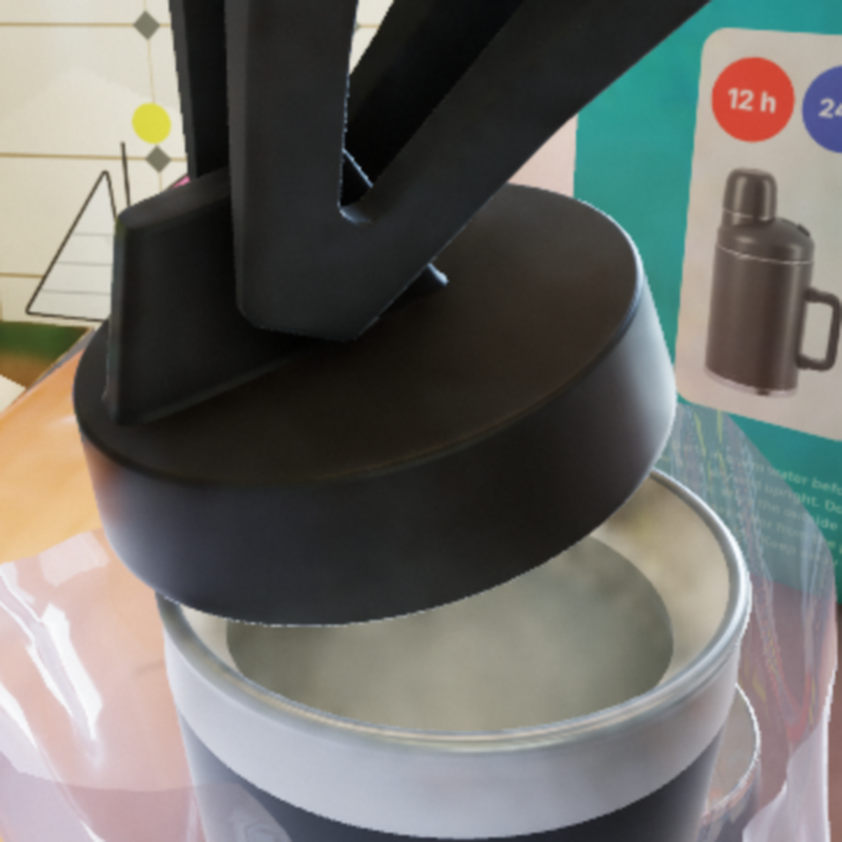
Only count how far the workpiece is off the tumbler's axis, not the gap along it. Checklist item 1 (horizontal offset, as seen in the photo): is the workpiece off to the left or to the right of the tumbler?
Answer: Left
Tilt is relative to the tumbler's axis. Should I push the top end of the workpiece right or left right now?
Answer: Right
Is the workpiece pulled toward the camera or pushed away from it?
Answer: pushed
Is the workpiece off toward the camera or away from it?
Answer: away
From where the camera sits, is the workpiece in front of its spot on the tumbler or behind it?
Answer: behind
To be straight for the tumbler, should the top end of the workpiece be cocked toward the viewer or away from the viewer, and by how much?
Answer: Away from the viewer, 9°
